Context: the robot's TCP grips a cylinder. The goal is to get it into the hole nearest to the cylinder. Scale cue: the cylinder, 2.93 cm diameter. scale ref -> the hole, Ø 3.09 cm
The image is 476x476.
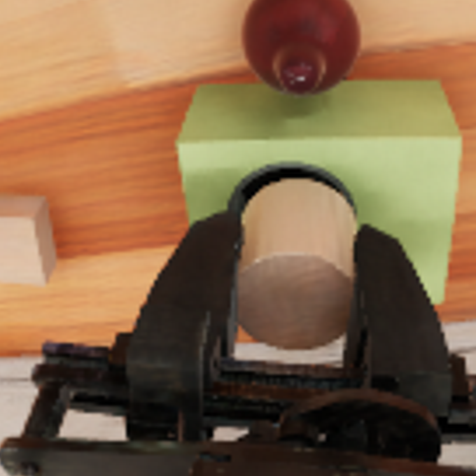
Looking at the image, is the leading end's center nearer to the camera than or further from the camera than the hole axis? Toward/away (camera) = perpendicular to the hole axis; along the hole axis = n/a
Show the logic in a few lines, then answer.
Leading end at x=298, y=226, hole at x=291, y=218
Gap along the axis ≈ 6.5 mm
Pushed straight in, it lands at x=299, y=212
Its miss has a component of 6.1 px nearer to the camera
Scale that way ≈ 3.14 px/mm
Offset = 6.1 / 3.14 = 1.9 mm
=> Nearer
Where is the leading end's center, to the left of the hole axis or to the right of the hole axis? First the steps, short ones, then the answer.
Leading end at x=298, y=226, hole at x=291, y=218
Gap along the axis ≈ 6.5 mm
Pushed straight in, it lands at x=299, y=212
Its miss has a component of 7.5 px to the right
Scale that way ≈ 3.78 px/mm
Offset = 7.5 / 3.78 = 2.0 mm
=> Right
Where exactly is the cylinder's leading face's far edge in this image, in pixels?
x=295, y=271
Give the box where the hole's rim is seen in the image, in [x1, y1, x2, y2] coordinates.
[234, 167, 349, 264]
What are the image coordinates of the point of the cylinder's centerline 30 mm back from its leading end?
x=293, y=305
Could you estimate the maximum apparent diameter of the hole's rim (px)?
116 px
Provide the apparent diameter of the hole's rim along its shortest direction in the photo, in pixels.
96 px
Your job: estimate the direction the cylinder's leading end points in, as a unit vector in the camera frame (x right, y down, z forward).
[0.16, -0.62, 0.77]
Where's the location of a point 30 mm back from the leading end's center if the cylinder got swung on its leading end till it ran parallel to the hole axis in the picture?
x=294, y=305
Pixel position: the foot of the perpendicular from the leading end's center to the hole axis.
x=290, y=232
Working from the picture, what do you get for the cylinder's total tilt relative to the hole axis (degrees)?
0 degrees
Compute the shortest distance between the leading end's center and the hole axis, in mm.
2.8 mm
